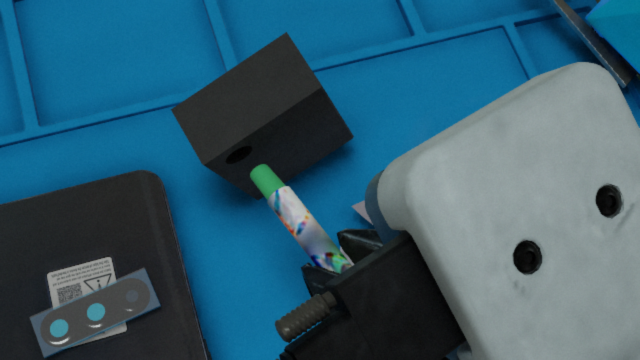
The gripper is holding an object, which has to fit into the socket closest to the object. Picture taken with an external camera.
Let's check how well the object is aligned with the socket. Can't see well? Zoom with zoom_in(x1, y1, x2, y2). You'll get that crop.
zoom_in(210, 110, 340, 240)
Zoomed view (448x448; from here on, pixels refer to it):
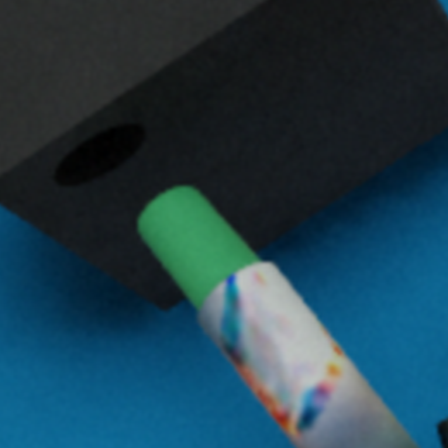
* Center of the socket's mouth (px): (100, 155)
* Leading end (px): (164, 206)
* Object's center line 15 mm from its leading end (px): (249, 317)
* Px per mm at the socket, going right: 9.9
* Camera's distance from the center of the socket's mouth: 26.7 cm
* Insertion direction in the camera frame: [-0.51, -0.81, 0.30]
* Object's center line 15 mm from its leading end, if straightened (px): (238, 329)
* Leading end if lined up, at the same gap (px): (143, 227)
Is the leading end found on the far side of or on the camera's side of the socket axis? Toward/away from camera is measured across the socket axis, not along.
Camera's side
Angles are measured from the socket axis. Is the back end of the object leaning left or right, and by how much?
Right, 6.2°
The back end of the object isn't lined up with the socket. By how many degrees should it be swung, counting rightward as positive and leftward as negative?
-6.2°
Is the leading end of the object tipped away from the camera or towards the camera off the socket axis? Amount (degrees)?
4.4° away
